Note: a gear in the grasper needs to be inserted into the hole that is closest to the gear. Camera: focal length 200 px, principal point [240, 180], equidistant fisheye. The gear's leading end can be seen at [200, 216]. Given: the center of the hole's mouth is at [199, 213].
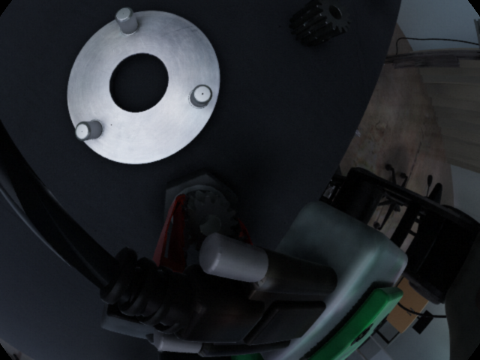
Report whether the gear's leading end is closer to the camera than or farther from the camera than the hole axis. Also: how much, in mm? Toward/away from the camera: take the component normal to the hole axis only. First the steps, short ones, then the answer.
Leading end at [200, 216], hole at [199, 213]
Gap along the axis ≈ 8.8 mm
Pushed straight in, it lands at [198, 211]
Its miss has a component of 2.3 px closer to the camera
Scale that way ≈ 1.06 px/mm
Offset = 2.3 / 1.06 = 2.2 mm
=> Closer, 2.2 mm
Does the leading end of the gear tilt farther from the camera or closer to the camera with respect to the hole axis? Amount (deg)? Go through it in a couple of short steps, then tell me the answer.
Leading end at [200, 216]
20 mm back along its center line: [208, 223]
If it were straight, that would be at [203, 228]
The difference has a component of 3.2 px closer to the camera
At about 1.2 px/mm, that's 3.2 / 1.2 = 2.7 mm
Its tail end leans asin(2.7 / 20) = 8° that way, so its leading end points farther from the camera
=> Farther, 8°
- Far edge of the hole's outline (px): [205, 234]
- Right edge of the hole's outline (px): [224, 207]
